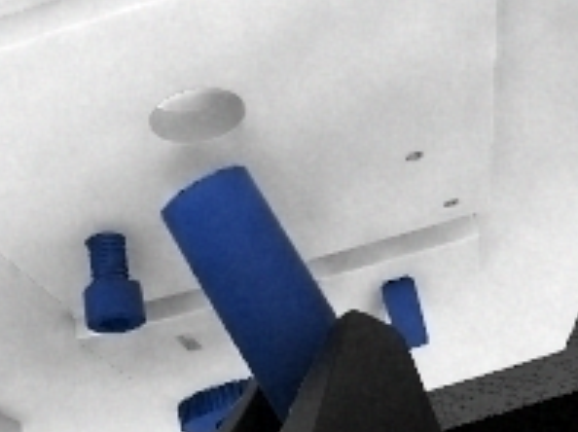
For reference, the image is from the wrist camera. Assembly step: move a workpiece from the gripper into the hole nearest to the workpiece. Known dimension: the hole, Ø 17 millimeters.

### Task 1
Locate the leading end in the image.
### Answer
(202, 190)
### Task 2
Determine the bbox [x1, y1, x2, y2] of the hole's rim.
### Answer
[149, 89, 245, 143]
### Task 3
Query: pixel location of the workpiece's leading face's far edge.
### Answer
(201, 203)
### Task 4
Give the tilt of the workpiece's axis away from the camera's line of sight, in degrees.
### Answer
77°
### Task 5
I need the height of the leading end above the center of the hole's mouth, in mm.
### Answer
18 mm
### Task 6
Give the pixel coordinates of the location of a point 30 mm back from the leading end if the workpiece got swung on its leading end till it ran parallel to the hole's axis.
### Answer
(235, 366)
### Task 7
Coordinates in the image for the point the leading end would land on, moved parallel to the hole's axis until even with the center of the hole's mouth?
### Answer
(186, 100)
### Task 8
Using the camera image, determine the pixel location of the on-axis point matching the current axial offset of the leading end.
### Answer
(213, 205)
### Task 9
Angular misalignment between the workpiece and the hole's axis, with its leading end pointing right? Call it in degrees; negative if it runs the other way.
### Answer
-19
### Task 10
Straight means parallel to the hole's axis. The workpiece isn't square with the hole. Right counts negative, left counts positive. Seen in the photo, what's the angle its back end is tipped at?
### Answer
-19°
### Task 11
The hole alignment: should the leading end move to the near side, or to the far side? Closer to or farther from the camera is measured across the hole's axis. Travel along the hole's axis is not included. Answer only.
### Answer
Far side
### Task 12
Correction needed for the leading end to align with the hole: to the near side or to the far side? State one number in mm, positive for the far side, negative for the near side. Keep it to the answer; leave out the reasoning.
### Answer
6
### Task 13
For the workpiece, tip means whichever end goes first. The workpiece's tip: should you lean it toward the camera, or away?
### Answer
away
